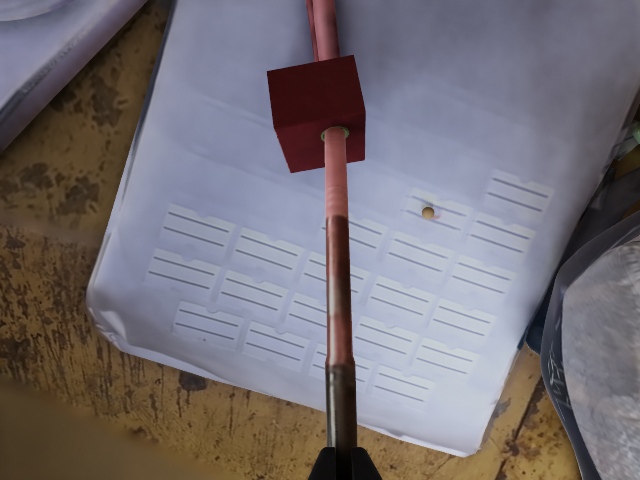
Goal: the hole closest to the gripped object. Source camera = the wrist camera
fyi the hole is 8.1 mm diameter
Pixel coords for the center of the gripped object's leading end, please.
(334, 130)

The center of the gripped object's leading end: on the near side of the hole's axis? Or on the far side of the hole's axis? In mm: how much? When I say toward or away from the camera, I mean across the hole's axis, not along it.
4.4 mm to the near side

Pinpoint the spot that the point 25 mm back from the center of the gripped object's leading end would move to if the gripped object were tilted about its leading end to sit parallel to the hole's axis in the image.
(347, 200)

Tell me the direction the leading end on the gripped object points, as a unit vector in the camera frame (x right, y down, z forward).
[-0.01, -0.94, 0.34]

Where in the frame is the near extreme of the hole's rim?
(333, 128)

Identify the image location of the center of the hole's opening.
(335, 134)

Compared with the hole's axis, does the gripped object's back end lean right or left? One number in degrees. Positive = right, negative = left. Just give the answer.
-8

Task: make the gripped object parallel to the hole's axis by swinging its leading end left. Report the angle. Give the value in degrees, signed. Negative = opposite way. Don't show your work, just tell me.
+8

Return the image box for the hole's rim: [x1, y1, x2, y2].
[323, 127, 346, 141]

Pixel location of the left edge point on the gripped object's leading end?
(324, 131)

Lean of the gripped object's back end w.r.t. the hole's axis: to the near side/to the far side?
Near side

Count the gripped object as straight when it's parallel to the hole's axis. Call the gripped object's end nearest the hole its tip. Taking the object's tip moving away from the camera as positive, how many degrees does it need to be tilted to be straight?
-2°

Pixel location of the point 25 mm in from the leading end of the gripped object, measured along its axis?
(336, 200)
